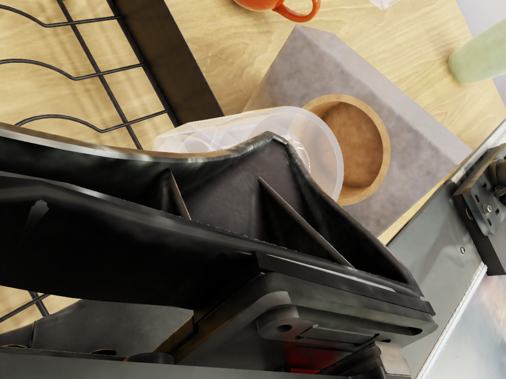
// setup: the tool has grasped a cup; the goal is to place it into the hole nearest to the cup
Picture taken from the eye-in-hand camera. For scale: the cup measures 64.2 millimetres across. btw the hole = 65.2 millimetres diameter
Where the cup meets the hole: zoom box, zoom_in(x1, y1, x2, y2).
zoom_in(150, 30, 430, 310)
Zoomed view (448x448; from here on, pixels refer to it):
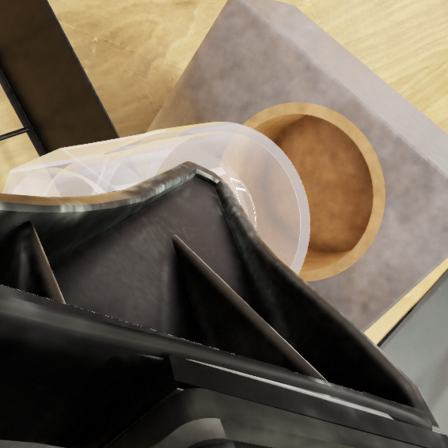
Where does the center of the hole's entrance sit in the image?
(293, 194)
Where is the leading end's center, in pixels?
(217, 222)
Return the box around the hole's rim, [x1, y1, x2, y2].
[225, 113, 373, 270]
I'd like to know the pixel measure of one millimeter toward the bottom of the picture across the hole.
2.4
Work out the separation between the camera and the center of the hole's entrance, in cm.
26.4 cm
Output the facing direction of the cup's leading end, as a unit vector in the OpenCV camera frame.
[0.58, -0.13, 0.80]
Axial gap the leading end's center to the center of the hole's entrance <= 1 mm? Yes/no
No
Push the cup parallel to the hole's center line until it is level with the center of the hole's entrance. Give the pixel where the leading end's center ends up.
(300, 194)
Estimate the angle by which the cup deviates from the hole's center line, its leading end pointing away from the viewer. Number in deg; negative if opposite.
1
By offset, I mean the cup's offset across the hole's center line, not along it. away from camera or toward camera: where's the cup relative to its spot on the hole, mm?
toward camera, 2.7 mm
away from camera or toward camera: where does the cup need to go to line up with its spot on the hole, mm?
away from camera, 2.7 mm
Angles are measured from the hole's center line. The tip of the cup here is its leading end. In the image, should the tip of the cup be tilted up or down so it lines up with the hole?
up
